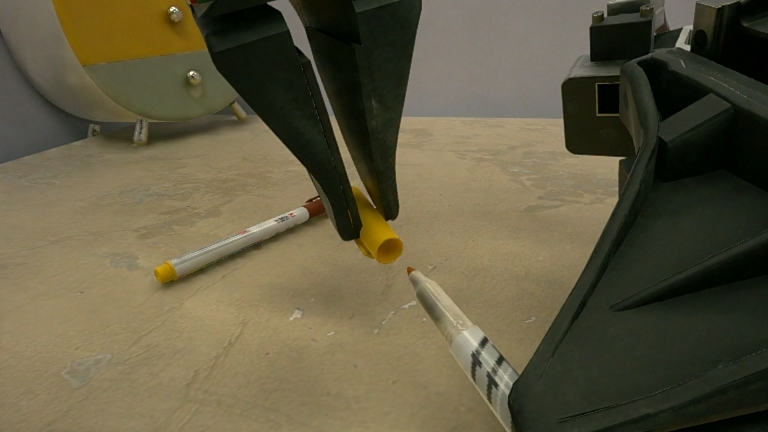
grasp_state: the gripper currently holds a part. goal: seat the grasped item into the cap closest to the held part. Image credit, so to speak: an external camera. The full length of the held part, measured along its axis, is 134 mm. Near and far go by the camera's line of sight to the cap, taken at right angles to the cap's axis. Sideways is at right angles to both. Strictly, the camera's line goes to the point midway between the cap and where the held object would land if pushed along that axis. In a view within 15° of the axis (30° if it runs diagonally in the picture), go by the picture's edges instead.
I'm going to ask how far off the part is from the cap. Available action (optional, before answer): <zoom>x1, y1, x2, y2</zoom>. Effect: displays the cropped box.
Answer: <zoom>340, 200, 470, 330</zoom>
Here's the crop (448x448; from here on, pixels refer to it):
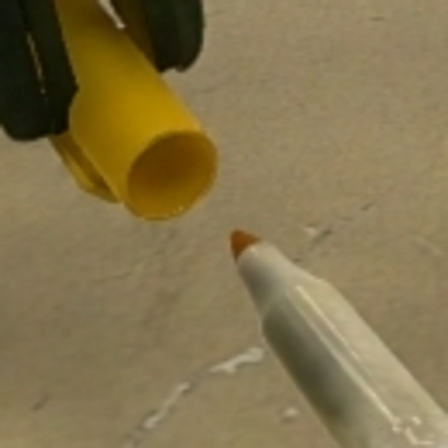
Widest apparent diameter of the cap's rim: 95 px
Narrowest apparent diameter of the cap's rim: 70 px
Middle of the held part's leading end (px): (234, 233)
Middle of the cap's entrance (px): (170, 175)
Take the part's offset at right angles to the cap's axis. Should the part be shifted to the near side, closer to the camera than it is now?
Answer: Yes
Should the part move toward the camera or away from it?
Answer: toward
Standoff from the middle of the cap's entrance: 9.2 mm
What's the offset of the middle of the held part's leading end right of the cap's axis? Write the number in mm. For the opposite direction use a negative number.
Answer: 1.5
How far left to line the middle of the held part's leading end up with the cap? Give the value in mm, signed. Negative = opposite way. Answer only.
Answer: 1.5
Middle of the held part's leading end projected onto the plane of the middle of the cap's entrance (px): (194, 181)
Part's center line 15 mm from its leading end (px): (311, 330)
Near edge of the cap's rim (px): (147, 147)
